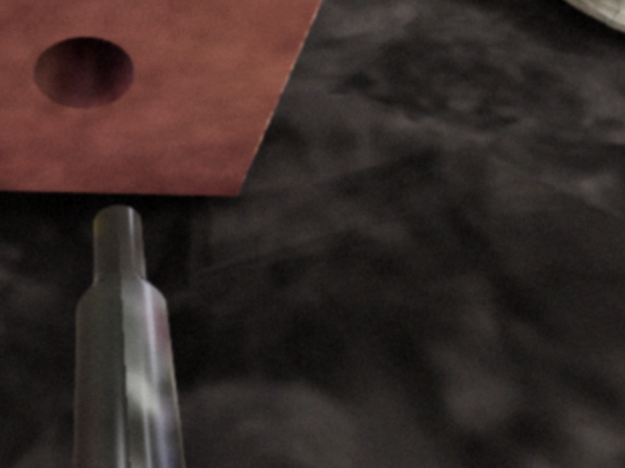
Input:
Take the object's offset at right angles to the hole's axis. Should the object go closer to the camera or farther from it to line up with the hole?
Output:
Closer

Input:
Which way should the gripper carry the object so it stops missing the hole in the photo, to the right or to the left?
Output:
It should carry it to the left.

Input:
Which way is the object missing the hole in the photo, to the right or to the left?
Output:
It's missing it to the right.

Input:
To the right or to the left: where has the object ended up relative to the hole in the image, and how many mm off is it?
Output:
To the right, 3.8 mm

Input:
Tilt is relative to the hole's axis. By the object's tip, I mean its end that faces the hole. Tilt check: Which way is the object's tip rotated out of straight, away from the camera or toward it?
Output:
The tip is rotated 11° away from the camera.

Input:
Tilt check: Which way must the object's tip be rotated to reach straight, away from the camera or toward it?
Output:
The tip must be rotated 11° toward the camera.

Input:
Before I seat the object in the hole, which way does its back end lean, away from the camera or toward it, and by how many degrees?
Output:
Toward the camera, by 11 degrees.
